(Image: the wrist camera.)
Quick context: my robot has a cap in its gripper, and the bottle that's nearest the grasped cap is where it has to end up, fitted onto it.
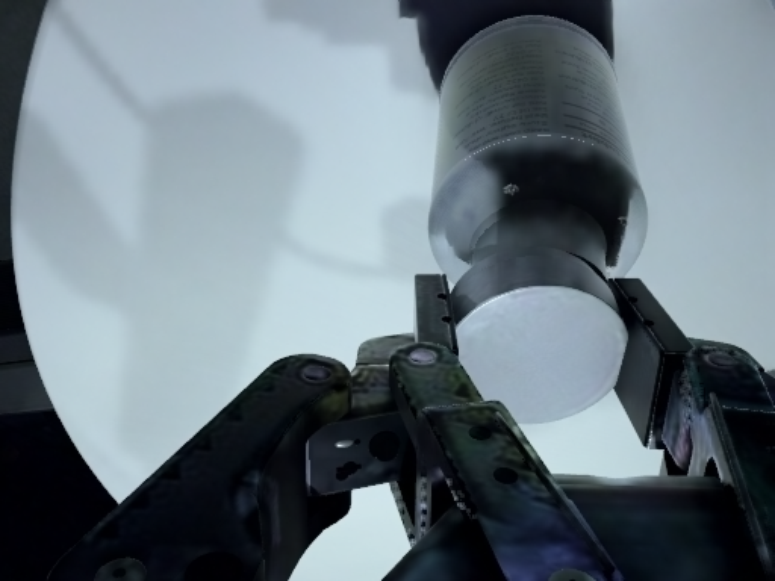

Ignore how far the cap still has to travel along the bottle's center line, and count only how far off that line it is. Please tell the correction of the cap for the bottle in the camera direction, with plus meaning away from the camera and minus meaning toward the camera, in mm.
+1.9 mm

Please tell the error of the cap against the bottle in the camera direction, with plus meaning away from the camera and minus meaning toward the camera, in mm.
-1.9 mm

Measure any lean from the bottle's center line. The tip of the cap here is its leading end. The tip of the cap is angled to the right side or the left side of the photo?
It is angled to the left side.

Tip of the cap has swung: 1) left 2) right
1

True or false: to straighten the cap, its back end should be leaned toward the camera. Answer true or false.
false

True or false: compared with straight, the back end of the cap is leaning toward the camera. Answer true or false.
true

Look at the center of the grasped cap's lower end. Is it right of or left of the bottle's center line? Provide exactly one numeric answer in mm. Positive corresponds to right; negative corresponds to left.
-3.6

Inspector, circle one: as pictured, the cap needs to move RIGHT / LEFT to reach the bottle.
Right

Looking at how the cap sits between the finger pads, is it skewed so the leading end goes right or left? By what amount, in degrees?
0°

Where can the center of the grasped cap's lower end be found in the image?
(524, 313)

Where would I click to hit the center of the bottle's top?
(539, 299)

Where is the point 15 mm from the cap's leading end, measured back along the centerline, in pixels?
(534, 355)

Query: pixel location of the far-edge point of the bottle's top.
(541, 343)

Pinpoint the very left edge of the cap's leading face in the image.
(446, 322)

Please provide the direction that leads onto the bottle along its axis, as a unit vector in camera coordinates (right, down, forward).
[0.10, -0.71, 0.70]

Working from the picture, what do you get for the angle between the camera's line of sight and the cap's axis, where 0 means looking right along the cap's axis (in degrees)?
39°

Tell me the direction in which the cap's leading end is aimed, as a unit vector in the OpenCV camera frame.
[0.01, -0.59, 0.81]

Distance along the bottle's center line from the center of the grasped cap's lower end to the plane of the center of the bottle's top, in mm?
6.0 mm

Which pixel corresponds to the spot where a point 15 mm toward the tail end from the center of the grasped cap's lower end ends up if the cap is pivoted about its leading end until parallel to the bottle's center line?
(527, 363)

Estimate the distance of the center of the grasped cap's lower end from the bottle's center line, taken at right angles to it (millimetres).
4.0 mm
